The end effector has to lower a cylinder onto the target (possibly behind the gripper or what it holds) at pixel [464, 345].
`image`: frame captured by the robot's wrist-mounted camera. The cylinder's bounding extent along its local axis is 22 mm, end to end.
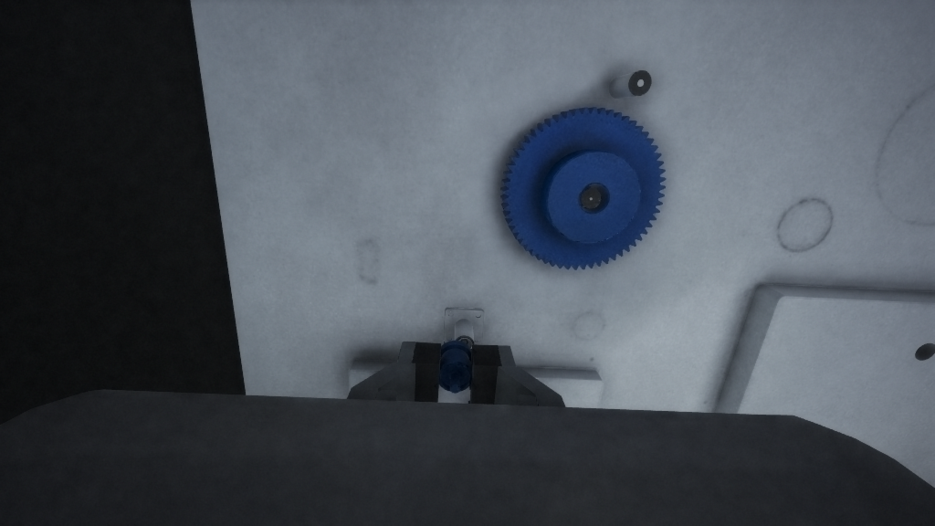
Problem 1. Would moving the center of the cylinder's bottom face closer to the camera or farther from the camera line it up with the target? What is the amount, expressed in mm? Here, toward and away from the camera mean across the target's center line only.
closer, 1.8 mm

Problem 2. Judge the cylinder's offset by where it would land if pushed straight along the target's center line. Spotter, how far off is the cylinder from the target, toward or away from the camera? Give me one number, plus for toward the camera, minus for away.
-1.8 mm

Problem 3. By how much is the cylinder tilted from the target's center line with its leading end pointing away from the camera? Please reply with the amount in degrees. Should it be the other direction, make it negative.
1

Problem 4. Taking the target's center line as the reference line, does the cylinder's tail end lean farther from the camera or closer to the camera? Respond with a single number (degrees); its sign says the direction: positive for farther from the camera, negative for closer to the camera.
-1

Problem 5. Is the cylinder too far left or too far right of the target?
left

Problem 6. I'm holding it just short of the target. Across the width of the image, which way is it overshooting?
To the left.
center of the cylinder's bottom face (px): (454, 355)
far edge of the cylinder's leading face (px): (455, 371)
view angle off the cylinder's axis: 31°
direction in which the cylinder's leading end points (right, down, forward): [-0.03, -0.31, 0.95]
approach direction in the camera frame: [-0.03, -0.33, 0.94]
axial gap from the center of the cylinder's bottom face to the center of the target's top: 4.8 mm
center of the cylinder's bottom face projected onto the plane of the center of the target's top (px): (454, 349)
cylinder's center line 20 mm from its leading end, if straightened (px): (454, 386)
